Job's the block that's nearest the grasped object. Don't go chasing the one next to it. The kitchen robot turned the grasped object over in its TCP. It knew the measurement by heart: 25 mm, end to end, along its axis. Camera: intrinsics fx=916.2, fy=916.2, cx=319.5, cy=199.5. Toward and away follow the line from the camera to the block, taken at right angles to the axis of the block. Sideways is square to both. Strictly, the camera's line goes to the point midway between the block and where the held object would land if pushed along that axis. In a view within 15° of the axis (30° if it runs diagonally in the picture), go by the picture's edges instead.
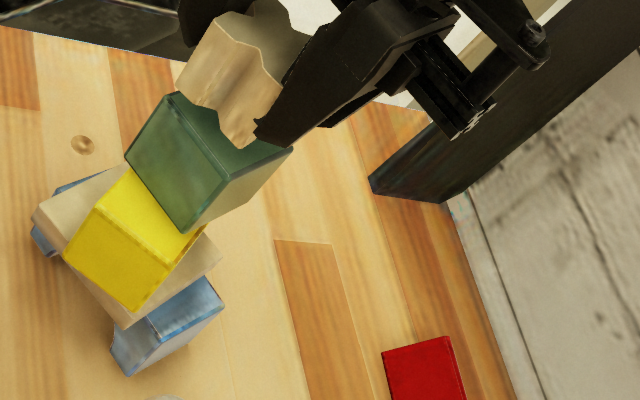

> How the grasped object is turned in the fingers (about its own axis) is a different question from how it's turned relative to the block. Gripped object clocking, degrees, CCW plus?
+8.9°

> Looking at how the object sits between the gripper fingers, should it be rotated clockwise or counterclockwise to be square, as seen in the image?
Clockwise

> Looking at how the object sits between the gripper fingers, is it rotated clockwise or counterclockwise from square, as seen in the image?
Counterclockwise

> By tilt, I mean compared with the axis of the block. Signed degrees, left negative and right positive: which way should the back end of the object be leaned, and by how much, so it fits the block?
+2.1°

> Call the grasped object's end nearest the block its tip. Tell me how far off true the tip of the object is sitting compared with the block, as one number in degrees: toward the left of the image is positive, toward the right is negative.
-2.1°

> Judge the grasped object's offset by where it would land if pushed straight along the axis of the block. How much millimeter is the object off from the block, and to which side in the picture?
3.2 mm to the left

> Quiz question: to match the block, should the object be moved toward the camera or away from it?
Away from it

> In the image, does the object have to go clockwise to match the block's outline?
Yes.

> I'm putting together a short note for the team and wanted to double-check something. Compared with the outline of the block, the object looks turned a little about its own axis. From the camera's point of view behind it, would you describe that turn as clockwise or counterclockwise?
Counterclockwise

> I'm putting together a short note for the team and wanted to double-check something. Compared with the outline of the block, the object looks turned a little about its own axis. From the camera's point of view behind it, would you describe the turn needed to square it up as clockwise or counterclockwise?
Clockwise
